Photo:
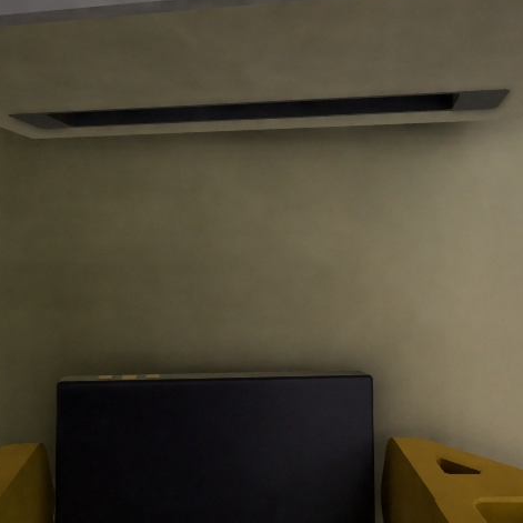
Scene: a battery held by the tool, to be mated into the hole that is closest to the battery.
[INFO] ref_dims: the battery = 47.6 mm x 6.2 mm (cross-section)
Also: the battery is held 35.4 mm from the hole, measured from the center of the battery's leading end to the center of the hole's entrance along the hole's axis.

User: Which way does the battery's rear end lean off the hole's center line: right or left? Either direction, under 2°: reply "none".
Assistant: none
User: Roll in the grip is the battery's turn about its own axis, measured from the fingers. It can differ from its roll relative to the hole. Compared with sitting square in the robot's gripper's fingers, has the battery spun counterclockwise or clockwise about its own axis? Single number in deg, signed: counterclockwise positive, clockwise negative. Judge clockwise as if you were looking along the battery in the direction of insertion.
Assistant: -5.2
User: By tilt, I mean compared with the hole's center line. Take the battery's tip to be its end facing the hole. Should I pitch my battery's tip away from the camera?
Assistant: No.
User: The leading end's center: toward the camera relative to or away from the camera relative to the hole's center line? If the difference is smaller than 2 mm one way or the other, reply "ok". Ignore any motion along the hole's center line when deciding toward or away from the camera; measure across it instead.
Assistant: Away
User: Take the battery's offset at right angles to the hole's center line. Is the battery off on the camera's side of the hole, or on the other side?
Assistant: the other side
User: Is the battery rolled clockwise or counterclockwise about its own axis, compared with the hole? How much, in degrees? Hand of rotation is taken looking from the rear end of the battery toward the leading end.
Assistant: Clockwise, 19.3°
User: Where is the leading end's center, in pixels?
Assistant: [218, 374]
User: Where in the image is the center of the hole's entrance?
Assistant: [243, 111]
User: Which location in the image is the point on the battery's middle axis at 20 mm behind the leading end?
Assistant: [218, 507]
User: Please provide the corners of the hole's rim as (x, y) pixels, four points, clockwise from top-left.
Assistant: [44, 114], [460, 93], [452, 109], [71, 126]
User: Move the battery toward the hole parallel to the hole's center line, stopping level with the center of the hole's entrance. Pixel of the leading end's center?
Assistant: [219, 145]
